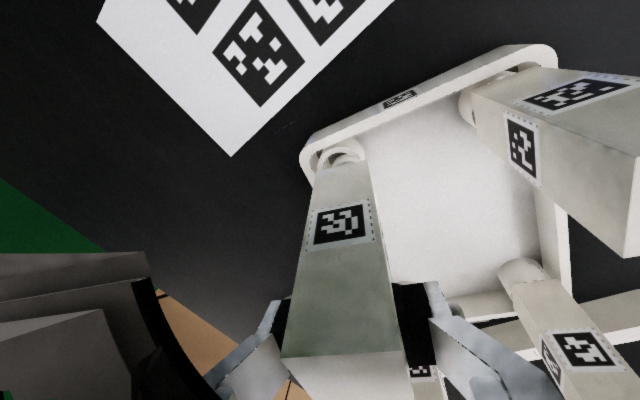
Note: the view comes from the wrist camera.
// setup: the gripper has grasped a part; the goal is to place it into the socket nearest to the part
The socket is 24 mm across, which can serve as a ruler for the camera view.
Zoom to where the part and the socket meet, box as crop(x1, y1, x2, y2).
crop(270, 80, 410, 220)
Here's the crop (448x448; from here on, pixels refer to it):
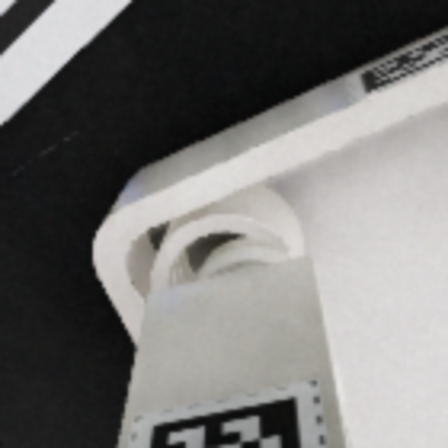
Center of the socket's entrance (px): [225, 286]
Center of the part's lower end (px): [246, 280]
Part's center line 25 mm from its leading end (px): [248, 341]
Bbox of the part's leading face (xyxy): [199, 236, 295, 321]
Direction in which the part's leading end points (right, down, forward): [0.08, -0.56, 0.82]
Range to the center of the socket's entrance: 17.5 cm
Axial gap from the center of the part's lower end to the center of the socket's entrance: 1 mm
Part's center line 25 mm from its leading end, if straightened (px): [238, 334]
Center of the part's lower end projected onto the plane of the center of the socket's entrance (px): [247, 277]

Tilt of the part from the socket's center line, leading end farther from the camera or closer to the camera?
Closer

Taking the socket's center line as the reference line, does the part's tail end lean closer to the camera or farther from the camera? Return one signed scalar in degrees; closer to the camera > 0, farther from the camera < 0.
-2.9

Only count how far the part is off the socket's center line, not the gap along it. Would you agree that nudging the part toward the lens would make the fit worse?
Yes

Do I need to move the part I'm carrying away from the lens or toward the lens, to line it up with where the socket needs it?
I need to move it away from the lens.

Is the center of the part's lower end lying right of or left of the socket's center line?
Right

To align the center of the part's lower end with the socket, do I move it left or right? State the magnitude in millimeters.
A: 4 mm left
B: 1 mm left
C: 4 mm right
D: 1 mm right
A

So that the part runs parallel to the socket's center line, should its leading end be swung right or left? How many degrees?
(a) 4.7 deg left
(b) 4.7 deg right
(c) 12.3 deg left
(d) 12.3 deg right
b

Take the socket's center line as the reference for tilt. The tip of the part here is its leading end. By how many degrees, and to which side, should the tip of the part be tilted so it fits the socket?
4.7° to the right
